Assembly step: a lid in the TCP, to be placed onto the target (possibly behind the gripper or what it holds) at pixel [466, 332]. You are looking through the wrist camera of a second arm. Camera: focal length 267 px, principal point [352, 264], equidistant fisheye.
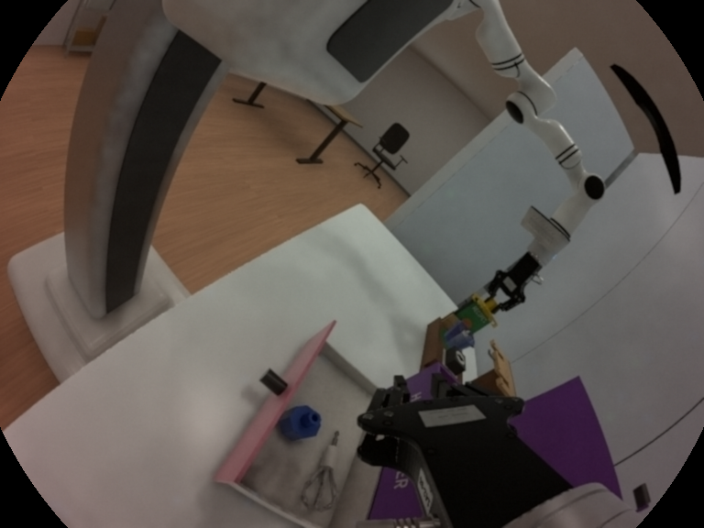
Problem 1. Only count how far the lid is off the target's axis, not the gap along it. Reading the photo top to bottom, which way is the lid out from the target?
Toward the top

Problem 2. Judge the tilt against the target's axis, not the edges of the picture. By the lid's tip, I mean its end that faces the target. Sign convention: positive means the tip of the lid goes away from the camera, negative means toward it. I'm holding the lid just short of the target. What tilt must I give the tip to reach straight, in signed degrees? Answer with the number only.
15

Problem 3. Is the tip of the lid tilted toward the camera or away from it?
toward

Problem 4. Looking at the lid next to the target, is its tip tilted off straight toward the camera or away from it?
Its tip is tilted off toward the camera.
